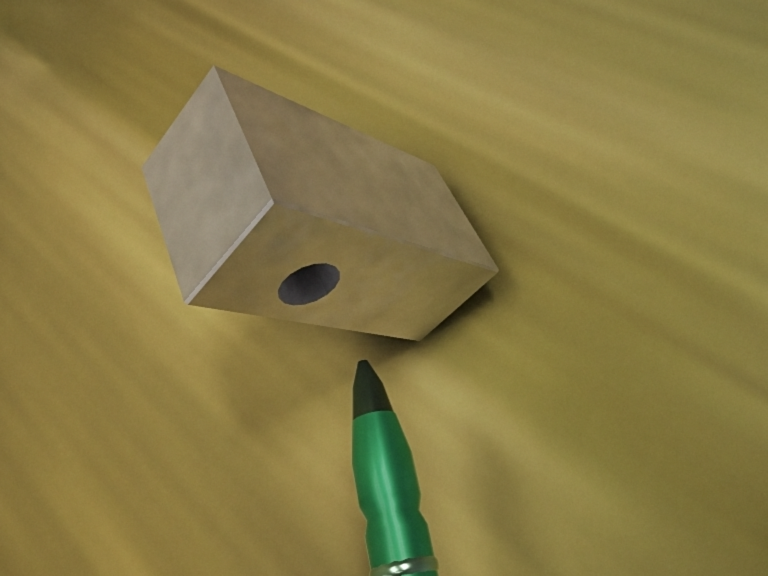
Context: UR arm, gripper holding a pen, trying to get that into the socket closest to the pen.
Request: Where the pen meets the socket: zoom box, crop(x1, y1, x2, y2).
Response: crop(180, 146, 610, 576)
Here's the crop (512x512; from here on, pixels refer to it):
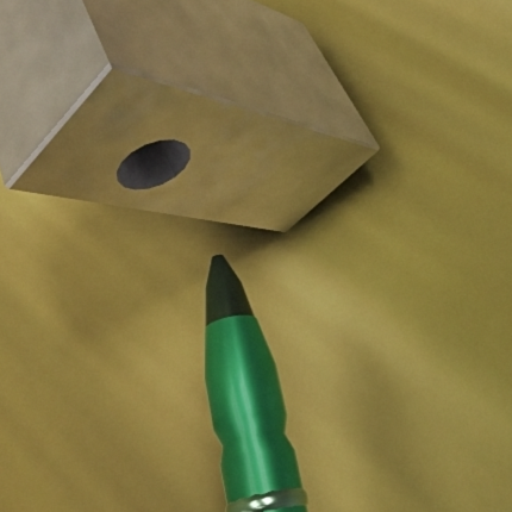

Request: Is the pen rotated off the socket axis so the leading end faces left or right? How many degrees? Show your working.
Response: Leading end at (217, 257)
20 mm back along its center line: (248, 414)
If it were straight, that would be at (282, 399)
The difference has a component of 36.6 px left
At about 8.67 px/mm, that's 36.6 / 8.67 = 4.2 mm
Its rear end leans asin(4.2 / 20) = 12° that way, so its leading end points right
=> right, 12°

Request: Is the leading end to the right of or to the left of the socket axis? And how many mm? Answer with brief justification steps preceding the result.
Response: Leading end at (217, 257), socket at (154, 165)
Gap along the axis ≈ 15.3 mm
Pushed straight in, it lands at (175, 164)
Its miss has a component of 20.0 px right
Scale that way ≈ 7.44 px/mm
Offset = 20.0 / 7.44 = 2.7 mm
=> right, 2.7 mm

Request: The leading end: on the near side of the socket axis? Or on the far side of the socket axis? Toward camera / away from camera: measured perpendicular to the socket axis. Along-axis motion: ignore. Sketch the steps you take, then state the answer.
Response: Leading end at (217, 257), socket at (154, 165)
Gap along the axis ≈ 15.3 mm
Pushed straight in, it lands at (175, 164)
Its miss has a component of 7.8 px to the far side
Scale that way ≈ 4.03 px/mm
Offset = 7.8 / 4.03 = 1.9 mm
=> far side

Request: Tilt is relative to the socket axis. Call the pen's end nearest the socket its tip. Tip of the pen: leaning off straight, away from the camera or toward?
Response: Toward

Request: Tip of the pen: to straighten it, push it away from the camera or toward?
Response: Away

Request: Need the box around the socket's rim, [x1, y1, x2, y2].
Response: [116, 139, 190, 189]

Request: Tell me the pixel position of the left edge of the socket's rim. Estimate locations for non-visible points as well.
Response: (117, 181)

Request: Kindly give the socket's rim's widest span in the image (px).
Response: 79 px

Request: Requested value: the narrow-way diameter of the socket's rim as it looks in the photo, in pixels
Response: 43 px

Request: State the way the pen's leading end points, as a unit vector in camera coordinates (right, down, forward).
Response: [-0.20, -0.87, 0.45]

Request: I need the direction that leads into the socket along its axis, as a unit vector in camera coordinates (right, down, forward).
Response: [-0.39, -0.77, 0.51]

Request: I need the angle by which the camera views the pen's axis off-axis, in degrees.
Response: 69°

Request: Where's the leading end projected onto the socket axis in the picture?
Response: (195, 259)
